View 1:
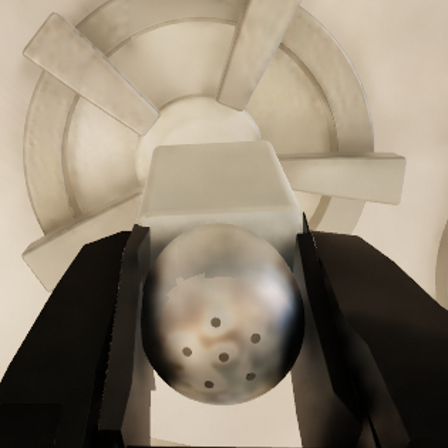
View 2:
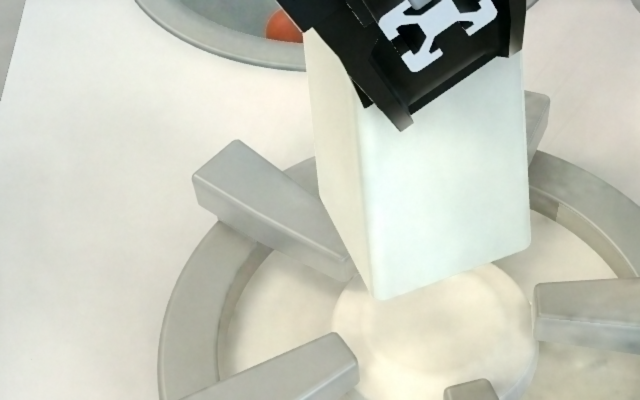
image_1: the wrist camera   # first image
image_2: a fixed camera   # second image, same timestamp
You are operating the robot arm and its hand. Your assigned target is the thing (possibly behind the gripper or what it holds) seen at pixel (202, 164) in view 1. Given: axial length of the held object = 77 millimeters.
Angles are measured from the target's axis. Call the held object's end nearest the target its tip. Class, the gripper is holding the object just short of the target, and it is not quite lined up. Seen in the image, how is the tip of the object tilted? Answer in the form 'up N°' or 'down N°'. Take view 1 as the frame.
up 2°
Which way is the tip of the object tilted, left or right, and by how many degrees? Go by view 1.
Right, 4 degrees
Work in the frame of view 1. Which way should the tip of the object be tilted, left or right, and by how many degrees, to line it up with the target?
Left, 4 degrees
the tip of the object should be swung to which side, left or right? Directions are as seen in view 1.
left
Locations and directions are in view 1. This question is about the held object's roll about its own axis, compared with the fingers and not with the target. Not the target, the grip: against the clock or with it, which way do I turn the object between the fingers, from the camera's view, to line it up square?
with
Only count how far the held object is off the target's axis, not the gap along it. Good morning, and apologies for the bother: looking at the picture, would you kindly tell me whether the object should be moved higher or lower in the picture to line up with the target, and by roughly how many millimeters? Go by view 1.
Higher, by 3.1 mm
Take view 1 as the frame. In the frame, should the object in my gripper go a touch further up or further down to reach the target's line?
up
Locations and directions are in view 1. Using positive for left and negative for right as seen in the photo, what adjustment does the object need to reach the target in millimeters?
+1.1 mm
